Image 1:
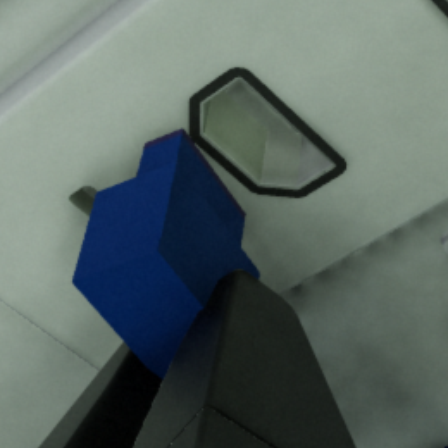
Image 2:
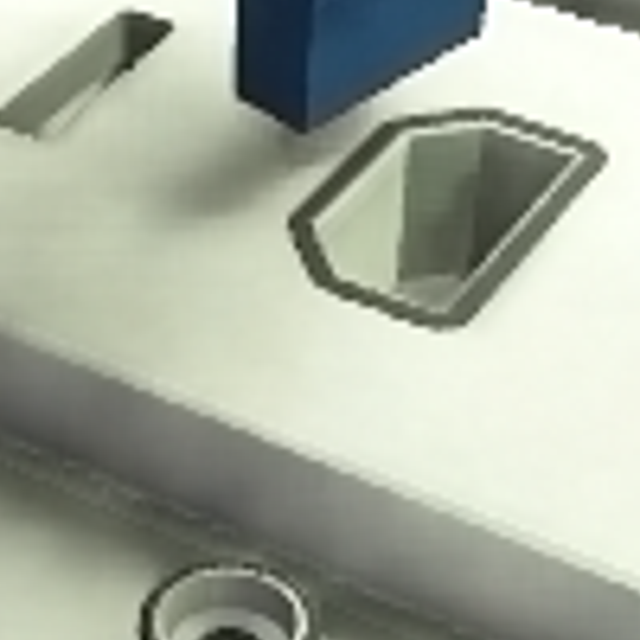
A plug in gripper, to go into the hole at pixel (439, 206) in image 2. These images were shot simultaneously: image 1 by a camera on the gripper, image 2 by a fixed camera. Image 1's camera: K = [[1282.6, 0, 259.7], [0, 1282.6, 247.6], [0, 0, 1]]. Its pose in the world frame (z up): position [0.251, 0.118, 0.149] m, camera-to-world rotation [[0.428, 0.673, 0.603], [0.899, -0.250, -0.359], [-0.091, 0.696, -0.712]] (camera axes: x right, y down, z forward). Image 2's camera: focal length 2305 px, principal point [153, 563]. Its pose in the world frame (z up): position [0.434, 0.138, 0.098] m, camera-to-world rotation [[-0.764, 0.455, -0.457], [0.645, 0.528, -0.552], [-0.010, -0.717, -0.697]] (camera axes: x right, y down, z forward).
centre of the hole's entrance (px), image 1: [261, 141]
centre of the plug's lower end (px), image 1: [190, 181]
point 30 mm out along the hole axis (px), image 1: [239, 302]
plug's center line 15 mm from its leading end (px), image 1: [174, 259]
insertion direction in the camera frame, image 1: [0.09, -0.70, 0.71]
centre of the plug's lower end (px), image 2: [348, 57]
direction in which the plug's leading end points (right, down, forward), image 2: [0.00, 0.72, 0.70]
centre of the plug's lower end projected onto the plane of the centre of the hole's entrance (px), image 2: [344, 132]
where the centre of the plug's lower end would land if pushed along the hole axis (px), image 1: [195, 155]
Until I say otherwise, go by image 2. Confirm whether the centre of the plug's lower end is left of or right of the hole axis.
left
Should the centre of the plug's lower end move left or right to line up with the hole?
right
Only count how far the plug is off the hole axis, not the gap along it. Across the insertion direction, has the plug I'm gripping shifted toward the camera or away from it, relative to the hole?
It has shifted away from the camera.
